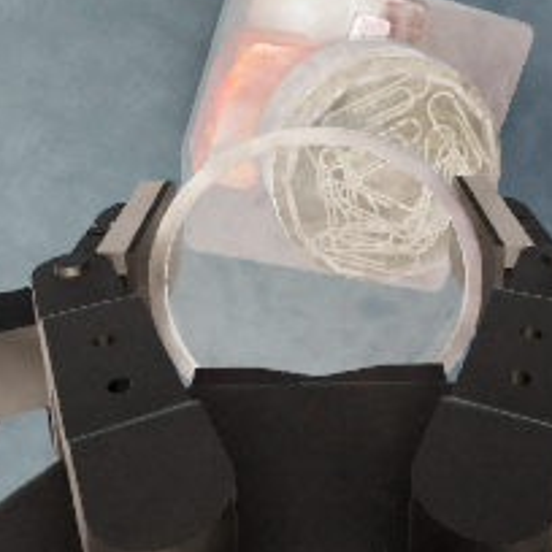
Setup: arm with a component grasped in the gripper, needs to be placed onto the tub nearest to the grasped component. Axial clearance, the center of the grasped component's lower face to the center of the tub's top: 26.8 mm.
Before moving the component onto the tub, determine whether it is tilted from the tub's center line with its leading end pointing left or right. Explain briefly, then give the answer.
Leading end at (315, 258)
10 mm back along its center line: (316, 283)
If it were straight, that would be at (326, 283)
The difference has a component of 10.3 px left
At about 5.3 px/mm, that's 10.3 / 5.3 = 1.9 mm
Its tail end leans asin(1.9 / 10) = 11° that way, so its leading end points right
Answer: Right
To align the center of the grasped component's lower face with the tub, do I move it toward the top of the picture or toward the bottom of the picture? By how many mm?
5.3 mm up
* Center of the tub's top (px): (395, 178)
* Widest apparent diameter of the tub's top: 223 px
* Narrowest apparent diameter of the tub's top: 199 px
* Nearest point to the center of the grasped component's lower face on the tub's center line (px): (436, 223)
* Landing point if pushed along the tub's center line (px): (292, 207)
